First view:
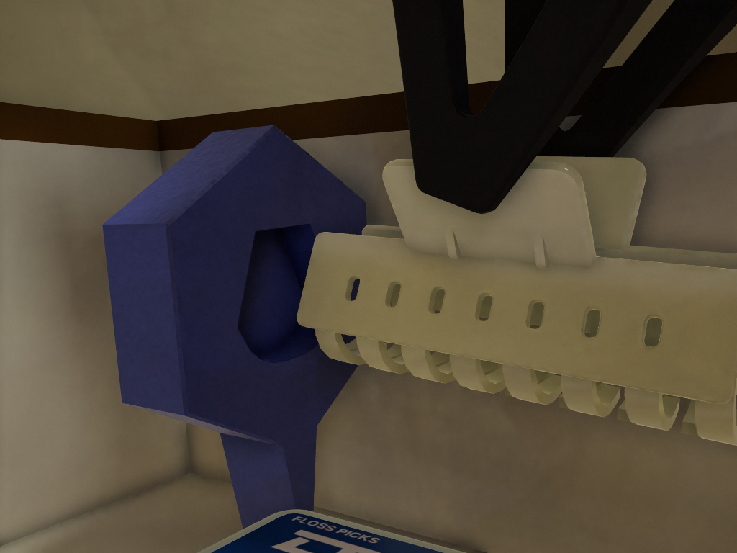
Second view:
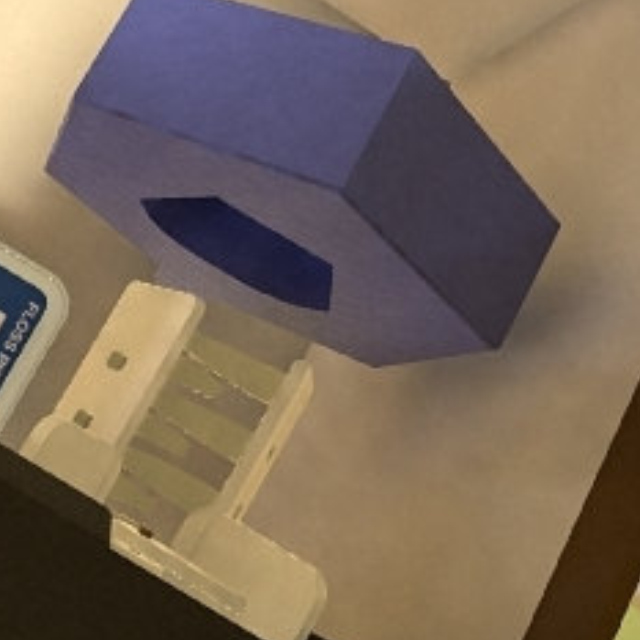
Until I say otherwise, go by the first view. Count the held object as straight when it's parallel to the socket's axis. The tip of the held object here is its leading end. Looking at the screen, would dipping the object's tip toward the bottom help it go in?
Yes

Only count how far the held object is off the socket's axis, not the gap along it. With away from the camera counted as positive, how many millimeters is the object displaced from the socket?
4.2 mm

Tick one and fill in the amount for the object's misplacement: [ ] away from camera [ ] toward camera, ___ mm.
Away from camera, 4.2 mm

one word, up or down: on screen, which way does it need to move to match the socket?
down

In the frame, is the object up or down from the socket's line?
It's up from the line in the frame.

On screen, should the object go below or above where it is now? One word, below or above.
below
